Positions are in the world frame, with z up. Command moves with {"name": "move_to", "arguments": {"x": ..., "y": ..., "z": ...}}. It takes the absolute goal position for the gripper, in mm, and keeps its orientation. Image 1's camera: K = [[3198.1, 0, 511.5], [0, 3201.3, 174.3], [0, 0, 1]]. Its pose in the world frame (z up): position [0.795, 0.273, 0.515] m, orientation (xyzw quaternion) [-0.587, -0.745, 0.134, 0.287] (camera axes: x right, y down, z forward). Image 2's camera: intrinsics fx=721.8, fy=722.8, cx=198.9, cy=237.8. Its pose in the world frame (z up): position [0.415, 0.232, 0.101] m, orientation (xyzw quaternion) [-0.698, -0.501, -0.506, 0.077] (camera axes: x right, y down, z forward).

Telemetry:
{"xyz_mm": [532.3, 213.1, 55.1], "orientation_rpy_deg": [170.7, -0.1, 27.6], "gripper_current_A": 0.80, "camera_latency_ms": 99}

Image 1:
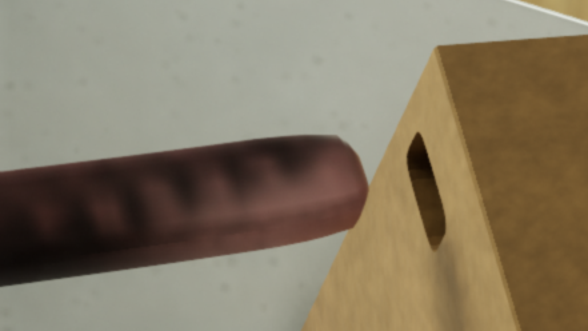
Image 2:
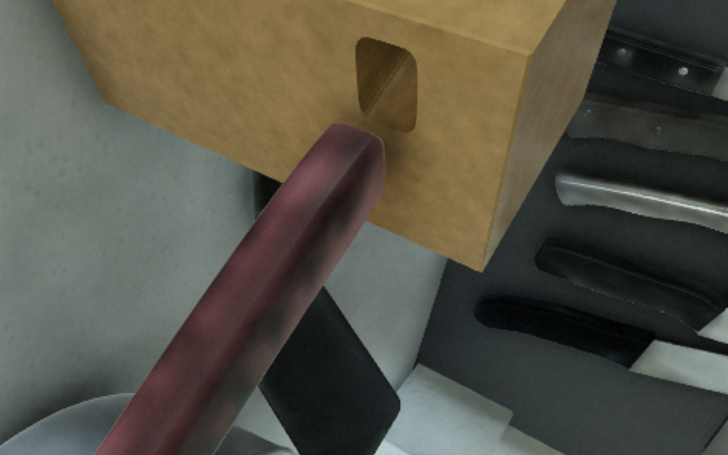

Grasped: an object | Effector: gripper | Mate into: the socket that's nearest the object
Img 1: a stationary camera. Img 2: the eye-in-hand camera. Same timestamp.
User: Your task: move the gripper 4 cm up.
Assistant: {"name": "move_to", "arguments": {"x": 532.3, "y": 213.1, "z": 95.1}}
